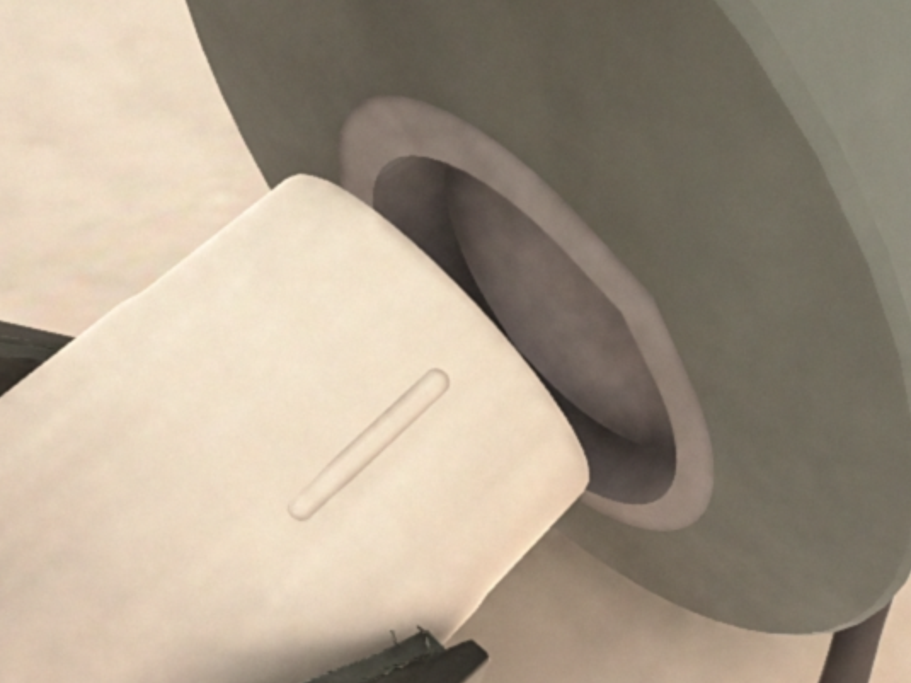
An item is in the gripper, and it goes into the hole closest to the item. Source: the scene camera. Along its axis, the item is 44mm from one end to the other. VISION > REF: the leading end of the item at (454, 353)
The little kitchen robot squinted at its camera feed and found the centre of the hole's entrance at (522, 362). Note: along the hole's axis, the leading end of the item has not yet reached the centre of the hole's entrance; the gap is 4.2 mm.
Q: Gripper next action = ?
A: Swing the item's rear end 3 deg toward the top of the picture and 7 deg to the near side, pivoting on its leading end. Move the item 5.3 mm toward the bottom of the picture and 3.3 mm to the near side. Then slide it straight in.

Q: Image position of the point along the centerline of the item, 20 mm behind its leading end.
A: (316, 481)

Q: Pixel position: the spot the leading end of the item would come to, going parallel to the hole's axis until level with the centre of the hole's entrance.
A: (481, 330)
